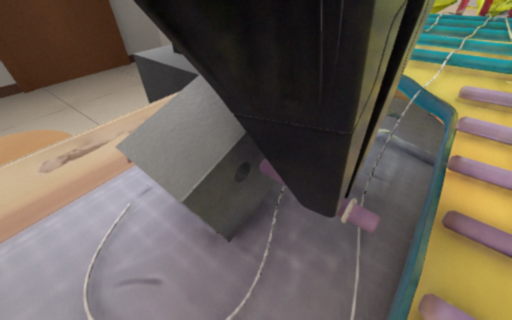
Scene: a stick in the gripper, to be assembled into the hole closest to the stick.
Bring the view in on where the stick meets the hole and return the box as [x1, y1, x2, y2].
[200, 100, 300, 200]
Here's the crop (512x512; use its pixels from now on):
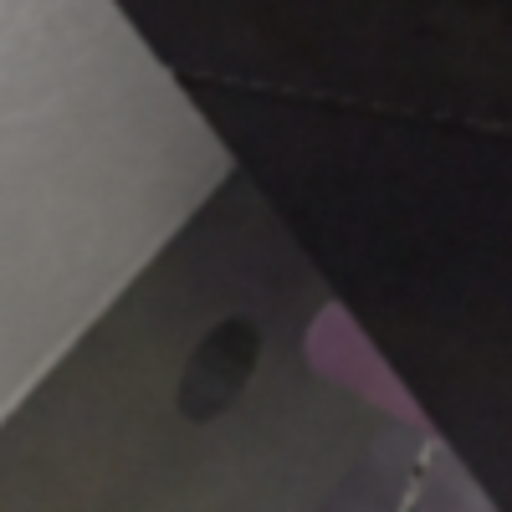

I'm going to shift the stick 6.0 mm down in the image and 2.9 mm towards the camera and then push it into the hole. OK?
Yes. It's already straight, so go ahead.

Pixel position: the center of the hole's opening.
(219, 370)

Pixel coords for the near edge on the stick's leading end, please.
(308, 320)

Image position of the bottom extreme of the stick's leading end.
(304, 365)

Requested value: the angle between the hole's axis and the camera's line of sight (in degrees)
59.8 degrees

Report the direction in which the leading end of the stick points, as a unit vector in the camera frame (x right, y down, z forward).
[-0.77, -0.41, 0.49]

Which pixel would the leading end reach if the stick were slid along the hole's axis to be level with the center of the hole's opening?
(279, 306)

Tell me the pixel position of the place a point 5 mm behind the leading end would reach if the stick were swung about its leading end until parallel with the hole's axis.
(380, 362)
